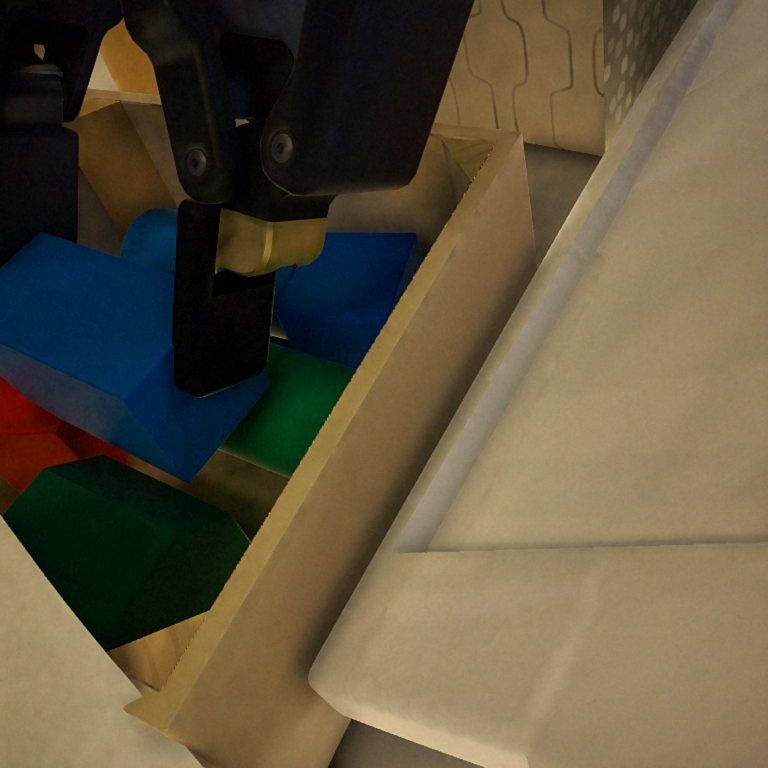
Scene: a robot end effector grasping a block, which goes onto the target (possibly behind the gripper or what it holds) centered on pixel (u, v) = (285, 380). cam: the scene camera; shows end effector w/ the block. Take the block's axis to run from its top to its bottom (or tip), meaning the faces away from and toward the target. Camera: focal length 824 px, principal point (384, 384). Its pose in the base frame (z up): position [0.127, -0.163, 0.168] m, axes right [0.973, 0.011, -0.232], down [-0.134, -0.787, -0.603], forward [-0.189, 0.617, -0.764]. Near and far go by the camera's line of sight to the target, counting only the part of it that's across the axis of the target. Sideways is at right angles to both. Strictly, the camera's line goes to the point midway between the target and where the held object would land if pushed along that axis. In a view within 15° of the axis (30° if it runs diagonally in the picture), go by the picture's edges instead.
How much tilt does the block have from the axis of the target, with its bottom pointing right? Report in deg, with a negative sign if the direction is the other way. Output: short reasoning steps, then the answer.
Bottom at (141, 391)
20 mm back along its center line: (98, 333)
If it were straight, that would be at (97, 335)
The difference has a component of 1.3 px right
At about 4.86 px/mm, that's 1.3 / 4.86 = 0.3 mm
Its top leans asin(0.3 / 20) = 1° that way, so its bottom points left
Final answer: -1
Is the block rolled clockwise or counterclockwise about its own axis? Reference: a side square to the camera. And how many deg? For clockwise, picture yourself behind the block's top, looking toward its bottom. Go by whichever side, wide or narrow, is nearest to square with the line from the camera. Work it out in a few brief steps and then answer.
Across its bottom, its midline runs from (98, 438) to (181, 347)
Square to the camera, that would run from (86, 428) to (193, 355)
So it's rolled about 20° counterclockwise
Final answer: Counterclockwise, 20°
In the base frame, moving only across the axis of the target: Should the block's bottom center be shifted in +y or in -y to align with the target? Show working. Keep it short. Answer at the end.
Move right ≈ 28.3 mm, along [0.84, 0.54, 0.00]
Move away from the camera ≈ -19.6 mm, along [-0.54, 0.84, 0.00]
y: 28.3 × 0.54 + -19.6 × 0.84 = -1.2 mm
Final answer: -y
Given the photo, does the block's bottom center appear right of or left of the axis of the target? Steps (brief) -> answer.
Bottom at (141, 391), target at (285, 380)
Gap along the axis ≈ 2.1 mm
Pushed straight on, it lands at (145, 396)
Its miss has a component of 126.1 px left
Scale that way ≈ 4.46 px/mm
Offset = 126.1 / 4.46 = 28.3 mm
Final answer: Left
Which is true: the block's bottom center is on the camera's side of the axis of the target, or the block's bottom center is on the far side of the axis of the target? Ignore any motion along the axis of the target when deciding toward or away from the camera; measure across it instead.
Far side
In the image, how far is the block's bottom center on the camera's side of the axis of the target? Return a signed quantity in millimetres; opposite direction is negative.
-19.6
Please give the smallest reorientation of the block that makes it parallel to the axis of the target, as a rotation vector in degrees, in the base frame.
[2, 0, 0]
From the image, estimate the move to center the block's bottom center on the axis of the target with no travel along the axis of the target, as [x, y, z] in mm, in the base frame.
[34.4, -1.2, 0.0]
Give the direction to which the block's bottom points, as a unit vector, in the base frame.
[0.00, -0.03, -1.00]
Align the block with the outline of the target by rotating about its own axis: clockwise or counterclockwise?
Counterclockwise
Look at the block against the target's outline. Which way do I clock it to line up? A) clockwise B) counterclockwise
B
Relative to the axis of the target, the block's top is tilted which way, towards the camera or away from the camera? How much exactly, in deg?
Away, 1°
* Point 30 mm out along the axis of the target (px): (235, 287)
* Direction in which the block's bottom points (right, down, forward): [0.23, 0.62, 0.75]
